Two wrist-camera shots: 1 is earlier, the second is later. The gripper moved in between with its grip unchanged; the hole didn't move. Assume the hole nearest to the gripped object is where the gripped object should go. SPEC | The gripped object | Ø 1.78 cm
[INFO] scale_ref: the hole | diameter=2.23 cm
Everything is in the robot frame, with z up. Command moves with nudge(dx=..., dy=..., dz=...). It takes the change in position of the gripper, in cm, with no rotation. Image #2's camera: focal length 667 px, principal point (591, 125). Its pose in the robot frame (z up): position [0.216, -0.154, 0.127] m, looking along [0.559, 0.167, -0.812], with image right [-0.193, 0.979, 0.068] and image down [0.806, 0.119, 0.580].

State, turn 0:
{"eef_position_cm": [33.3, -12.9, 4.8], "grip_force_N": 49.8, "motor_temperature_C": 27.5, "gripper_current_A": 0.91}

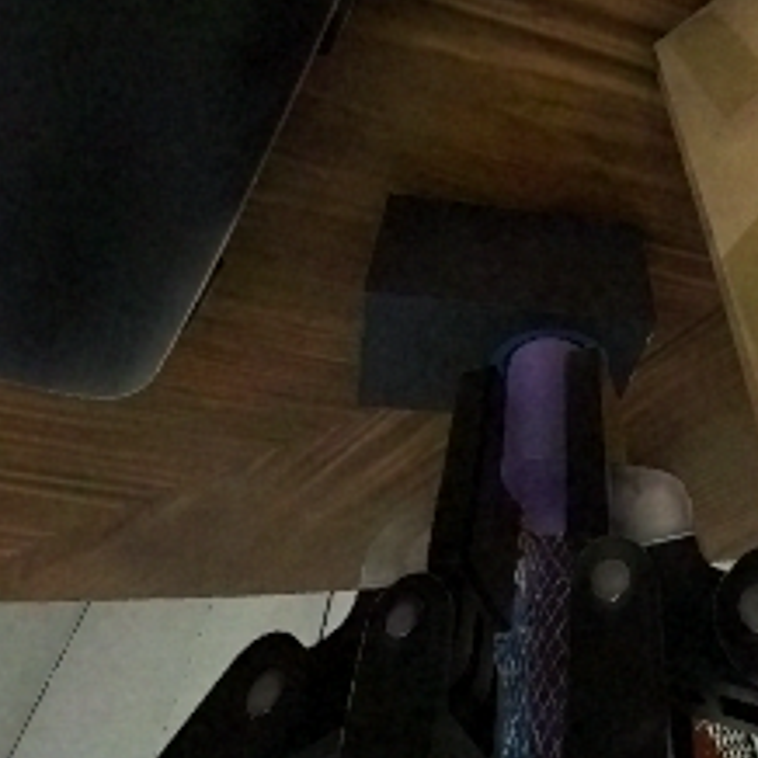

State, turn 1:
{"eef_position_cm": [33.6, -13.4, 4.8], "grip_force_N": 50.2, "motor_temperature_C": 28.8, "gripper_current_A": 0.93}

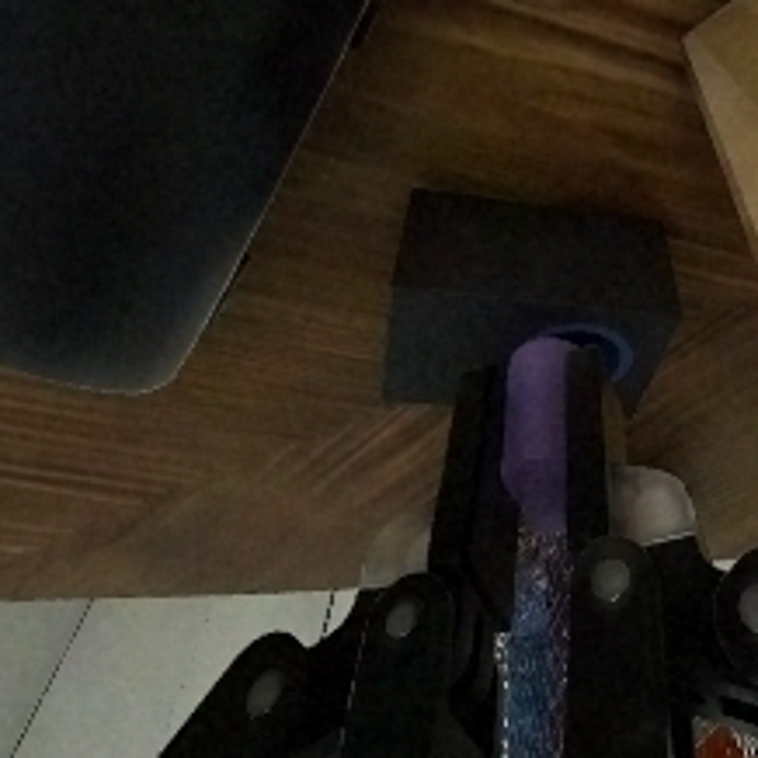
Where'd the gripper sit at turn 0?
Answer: [33.3, -12.9, 4.8]
